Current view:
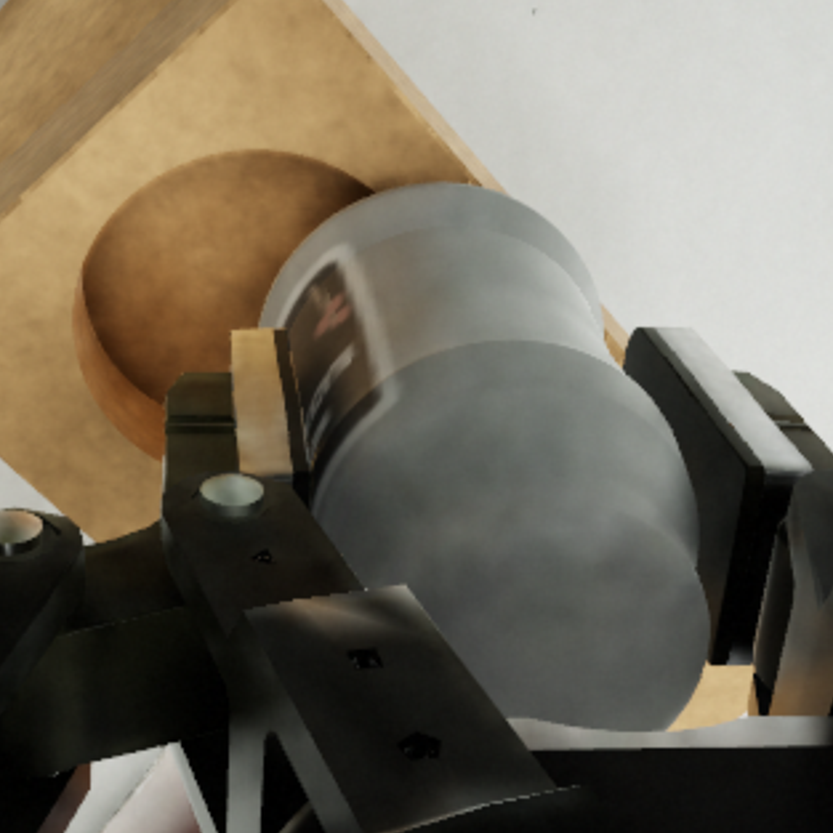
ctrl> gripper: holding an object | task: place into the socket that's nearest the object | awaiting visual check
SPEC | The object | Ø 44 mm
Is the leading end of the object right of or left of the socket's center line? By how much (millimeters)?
Right, 21.0 mm

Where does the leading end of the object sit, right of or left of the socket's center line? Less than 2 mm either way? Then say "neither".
Right

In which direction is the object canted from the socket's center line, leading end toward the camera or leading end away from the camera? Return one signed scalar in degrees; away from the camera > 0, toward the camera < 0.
0

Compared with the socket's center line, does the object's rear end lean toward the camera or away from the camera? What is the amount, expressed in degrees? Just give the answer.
0 degrees

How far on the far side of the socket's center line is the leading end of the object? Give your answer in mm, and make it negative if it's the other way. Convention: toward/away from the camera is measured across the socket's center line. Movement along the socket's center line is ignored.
6.5

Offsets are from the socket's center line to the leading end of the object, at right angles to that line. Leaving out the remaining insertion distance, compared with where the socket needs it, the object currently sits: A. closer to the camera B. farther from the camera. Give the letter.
B
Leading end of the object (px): (427, 347)
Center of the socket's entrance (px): (253, 326)
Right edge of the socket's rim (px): (430, 284)
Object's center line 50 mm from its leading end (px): (506, 549)
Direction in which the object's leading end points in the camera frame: [-0.06, -0.44, 0.89]
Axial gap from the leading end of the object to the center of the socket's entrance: 4.4 mm
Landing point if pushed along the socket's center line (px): (422, 334)
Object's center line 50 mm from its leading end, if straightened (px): (501, 552)
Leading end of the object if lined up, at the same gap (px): (255, 339)
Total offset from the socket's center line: 22.0 mm
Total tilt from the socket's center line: 1 degree
